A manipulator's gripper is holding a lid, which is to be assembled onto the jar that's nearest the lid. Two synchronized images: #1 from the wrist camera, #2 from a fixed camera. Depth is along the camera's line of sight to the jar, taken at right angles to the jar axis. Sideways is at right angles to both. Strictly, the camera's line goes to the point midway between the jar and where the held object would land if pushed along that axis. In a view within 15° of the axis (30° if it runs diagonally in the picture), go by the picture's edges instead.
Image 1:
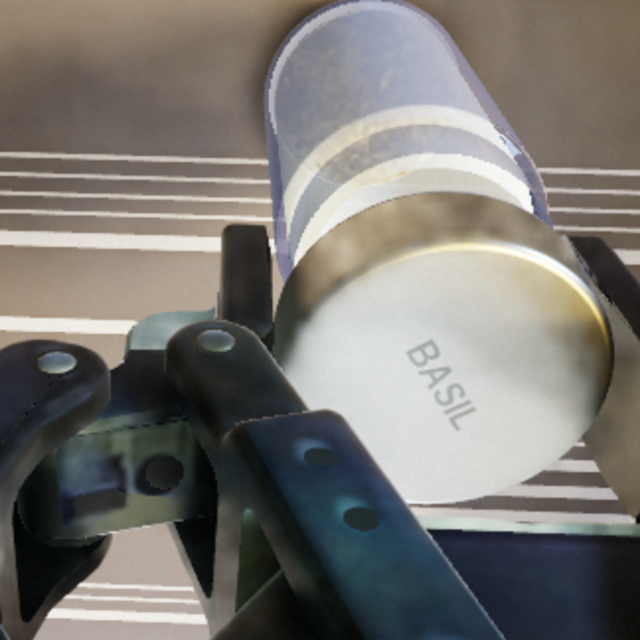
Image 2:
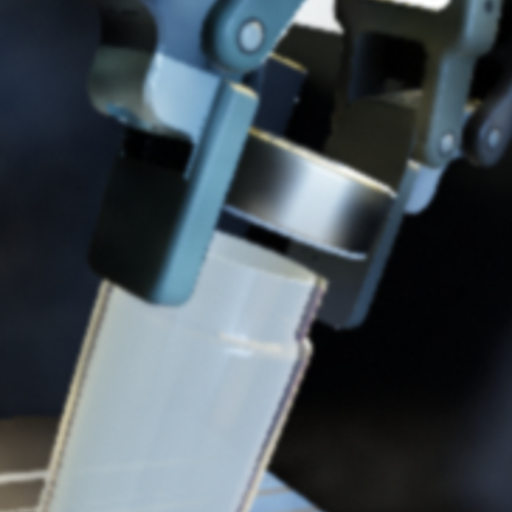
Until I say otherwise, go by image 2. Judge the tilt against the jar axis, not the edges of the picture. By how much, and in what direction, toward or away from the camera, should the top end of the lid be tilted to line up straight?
2° away from the camera
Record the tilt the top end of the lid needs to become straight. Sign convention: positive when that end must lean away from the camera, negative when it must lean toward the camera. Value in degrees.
2°
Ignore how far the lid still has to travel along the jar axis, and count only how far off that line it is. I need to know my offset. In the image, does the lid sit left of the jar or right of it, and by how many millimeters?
Right of it, 2 mm
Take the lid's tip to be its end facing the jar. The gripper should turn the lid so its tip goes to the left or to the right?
So the tip goes to the right.
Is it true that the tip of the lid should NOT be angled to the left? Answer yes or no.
yes
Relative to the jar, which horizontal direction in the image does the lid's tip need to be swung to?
Right
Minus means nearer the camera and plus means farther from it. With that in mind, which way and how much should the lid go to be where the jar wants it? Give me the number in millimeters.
+3 mm
